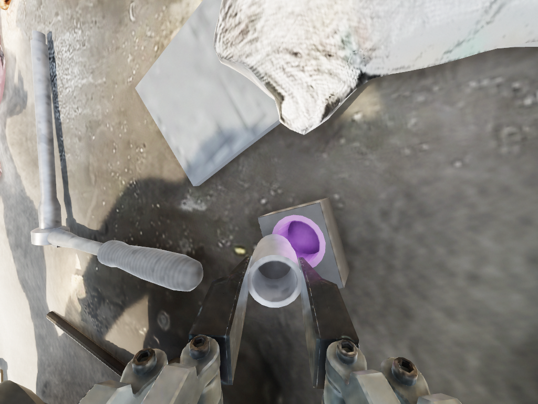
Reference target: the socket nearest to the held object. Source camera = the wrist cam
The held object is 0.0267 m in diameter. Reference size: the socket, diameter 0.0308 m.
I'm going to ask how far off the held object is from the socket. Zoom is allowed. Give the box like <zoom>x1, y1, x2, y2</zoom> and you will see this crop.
<zoom>170, 160, 330, 320</zoom>
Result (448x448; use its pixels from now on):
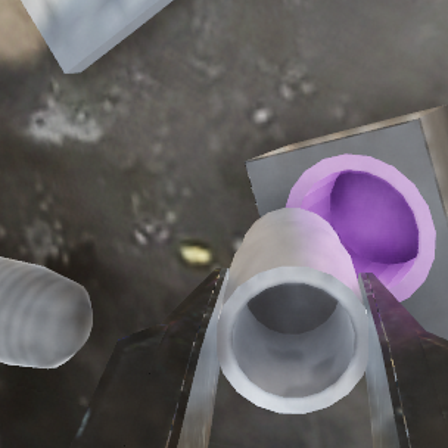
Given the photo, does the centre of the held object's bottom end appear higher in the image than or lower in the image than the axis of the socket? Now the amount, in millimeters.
lower, 3.7 mm
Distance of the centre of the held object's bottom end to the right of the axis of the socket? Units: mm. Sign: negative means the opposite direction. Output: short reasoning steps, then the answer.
Leading end at (291, 257), socket at (355, 232)
Gap along the axis ≈ 13.0 mm
Pushed straight in, it lands at (313, 240)
Its miss has a component of 42.9 px left
Scale that way ≈ 3.82 px/mm
Offset = 42.9 / 3.82 = 11.2 mm
Answer: -11.2
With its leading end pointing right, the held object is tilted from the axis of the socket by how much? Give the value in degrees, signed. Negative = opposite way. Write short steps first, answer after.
Leading end at (291, 257)
30 mm back along its center line: (292, 314)
If it were straight, that would be at (225, 306)
The difference has a component of 61.7 px right
At about 4.79 px/mm, that's 61.7 / 4.79 = 12.9 mm
Its back end leans asin(12.9 / 30) = 25° that way, so its leading end points left
Answer: -25
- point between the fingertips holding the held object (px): (293, 280)
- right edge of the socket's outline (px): (419, 241)
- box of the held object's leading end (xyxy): [240, 207, 342, 305]
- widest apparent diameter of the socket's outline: 130 px
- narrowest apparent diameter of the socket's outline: 114 px
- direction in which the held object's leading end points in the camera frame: [0.01, -0.14, 0.99]
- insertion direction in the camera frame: [0.44, -0.12, 0.89]
